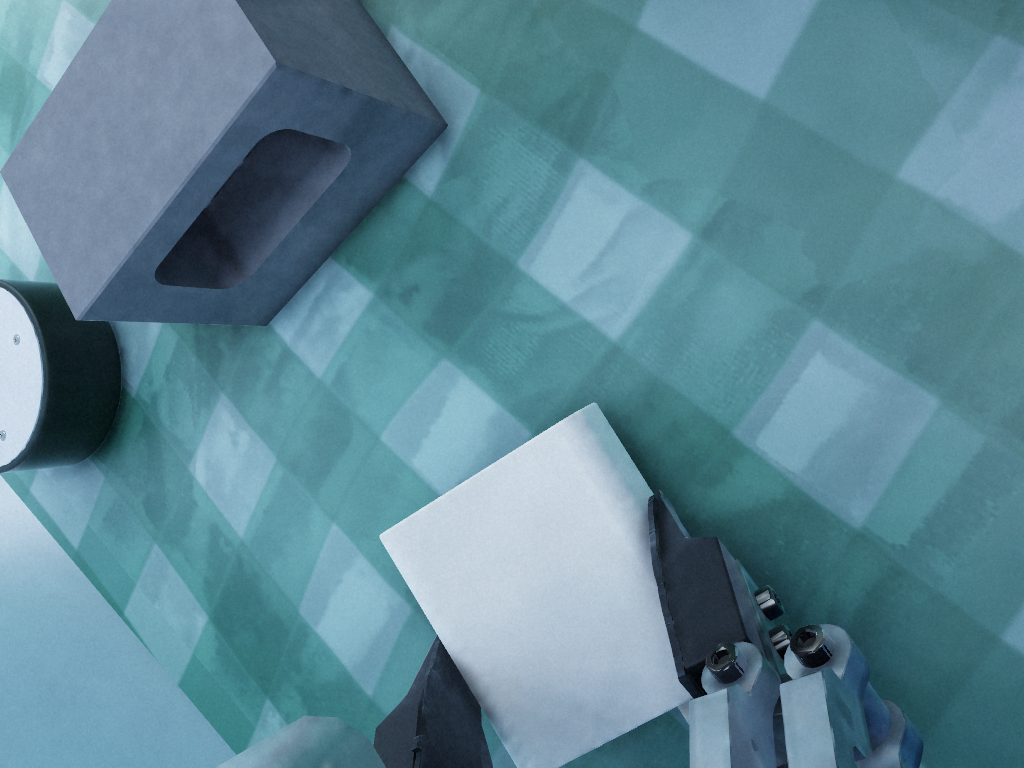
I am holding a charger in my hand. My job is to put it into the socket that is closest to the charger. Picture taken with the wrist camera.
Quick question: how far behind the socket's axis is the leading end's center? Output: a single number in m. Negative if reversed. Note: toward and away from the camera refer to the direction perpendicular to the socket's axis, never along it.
-0.0006

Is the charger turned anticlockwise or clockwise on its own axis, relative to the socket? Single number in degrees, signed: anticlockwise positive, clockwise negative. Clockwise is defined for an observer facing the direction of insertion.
-11

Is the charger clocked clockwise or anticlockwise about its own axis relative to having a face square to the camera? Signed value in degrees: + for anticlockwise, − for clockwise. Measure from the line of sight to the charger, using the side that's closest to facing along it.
+19

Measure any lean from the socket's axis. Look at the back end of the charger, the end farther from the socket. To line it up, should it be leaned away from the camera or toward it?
Toward it

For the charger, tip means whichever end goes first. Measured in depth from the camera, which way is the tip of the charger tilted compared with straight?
Toward the camera
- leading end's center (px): [488, 467]
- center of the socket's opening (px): [253, 215]
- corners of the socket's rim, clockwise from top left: [272, 123], [361, 149], [238, 290], [143, 283]
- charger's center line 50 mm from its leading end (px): [611, 667]
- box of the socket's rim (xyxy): [143, 123, 361, 290]
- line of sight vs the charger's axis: 89°
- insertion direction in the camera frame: [-0.53, -0.80, 0.28]
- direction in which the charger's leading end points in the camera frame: [-0.53, -0.85, 0.08]
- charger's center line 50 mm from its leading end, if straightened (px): [617, 671]
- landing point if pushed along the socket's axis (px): [307, 183]
